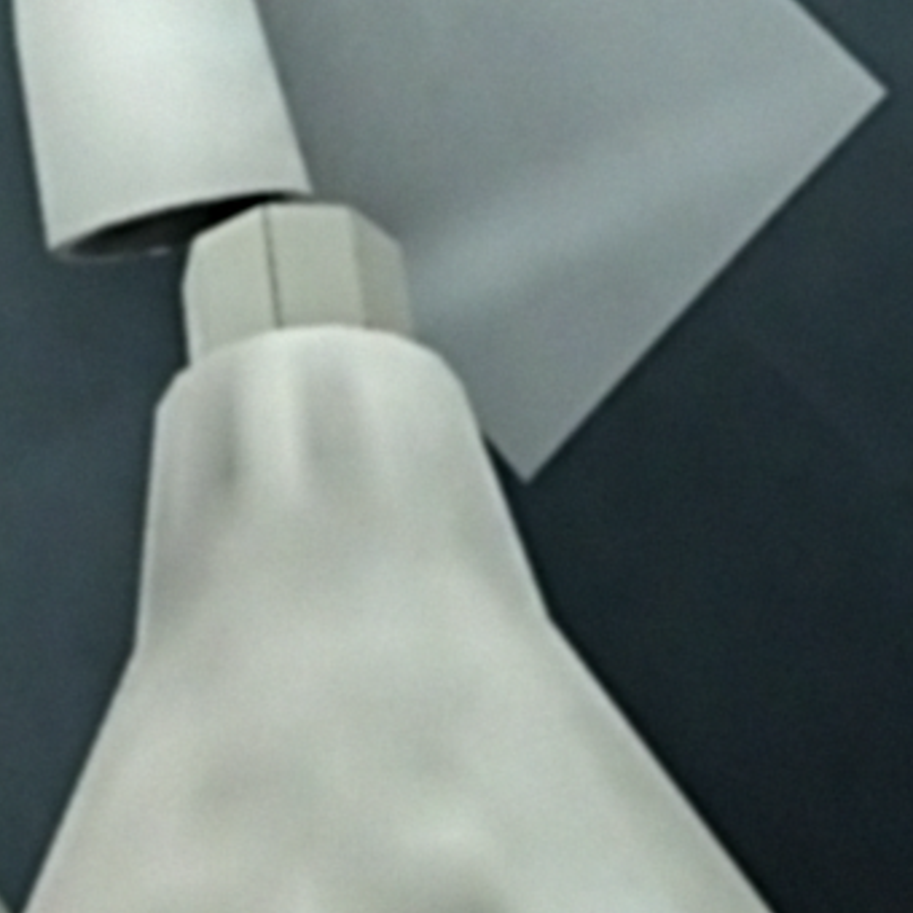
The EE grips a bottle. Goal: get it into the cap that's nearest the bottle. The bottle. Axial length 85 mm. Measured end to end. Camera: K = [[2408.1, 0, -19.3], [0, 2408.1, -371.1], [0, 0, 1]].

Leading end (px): (289, 266)
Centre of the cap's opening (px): (180, 227)
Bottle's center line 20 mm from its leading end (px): (337, 622)
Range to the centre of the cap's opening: 14.4 cm
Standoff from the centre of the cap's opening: 4 mm
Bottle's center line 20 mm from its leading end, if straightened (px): (385, 659)
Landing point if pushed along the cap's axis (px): (269, 184)

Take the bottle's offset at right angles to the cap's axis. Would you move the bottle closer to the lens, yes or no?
No

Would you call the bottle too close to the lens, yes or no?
Yes

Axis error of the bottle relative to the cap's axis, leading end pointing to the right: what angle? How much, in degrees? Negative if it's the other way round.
5.7

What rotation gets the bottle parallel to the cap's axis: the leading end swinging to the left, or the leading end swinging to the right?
Left

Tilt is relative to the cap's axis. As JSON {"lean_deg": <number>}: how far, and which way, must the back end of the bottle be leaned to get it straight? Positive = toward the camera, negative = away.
{"lean_deg": -26.4}

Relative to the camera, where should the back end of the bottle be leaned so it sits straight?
Away from the camera

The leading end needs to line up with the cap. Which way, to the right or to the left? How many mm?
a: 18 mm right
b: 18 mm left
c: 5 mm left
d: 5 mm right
c

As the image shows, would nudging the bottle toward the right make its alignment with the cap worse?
Yes
